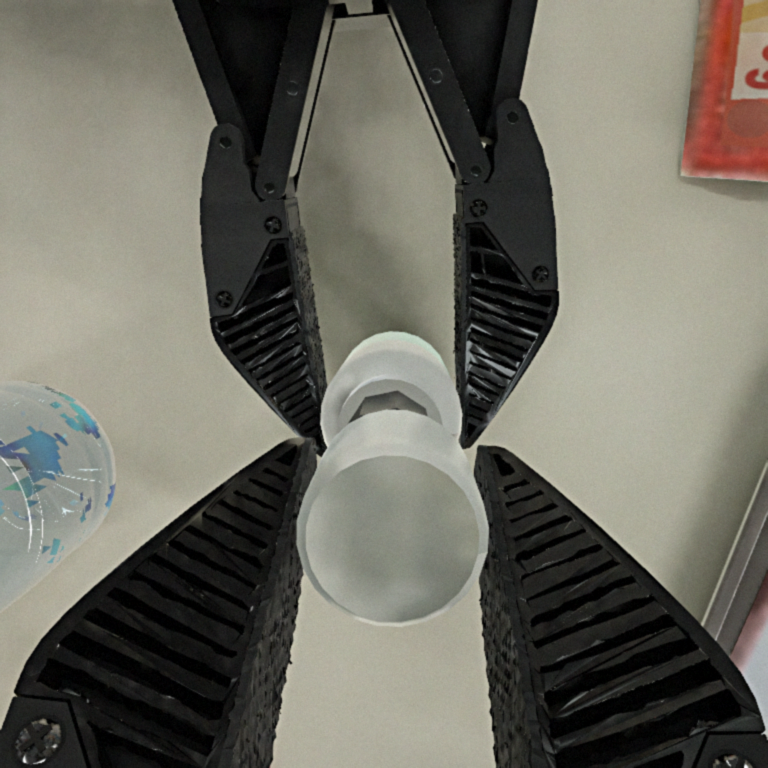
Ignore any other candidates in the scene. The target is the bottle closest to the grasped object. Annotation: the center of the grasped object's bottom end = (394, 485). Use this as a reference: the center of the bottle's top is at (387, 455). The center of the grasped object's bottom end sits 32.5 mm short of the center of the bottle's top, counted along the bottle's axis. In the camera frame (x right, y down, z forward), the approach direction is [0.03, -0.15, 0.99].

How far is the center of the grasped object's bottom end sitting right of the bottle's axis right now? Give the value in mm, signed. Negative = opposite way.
2.0

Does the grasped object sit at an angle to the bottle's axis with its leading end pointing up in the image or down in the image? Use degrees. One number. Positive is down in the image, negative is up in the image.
0

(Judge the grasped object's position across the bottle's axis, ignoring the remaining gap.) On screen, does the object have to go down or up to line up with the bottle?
Down

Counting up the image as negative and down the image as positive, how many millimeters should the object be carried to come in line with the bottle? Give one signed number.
+2.8 mm
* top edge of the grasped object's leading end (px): (394, 409)
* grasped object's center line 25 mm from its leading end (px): (392, 536)
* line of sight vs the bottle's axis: 14°
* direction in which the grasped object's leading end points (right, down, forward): [0.03, -0.14, 0.99]
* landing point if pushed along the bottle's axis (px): (396, 443)
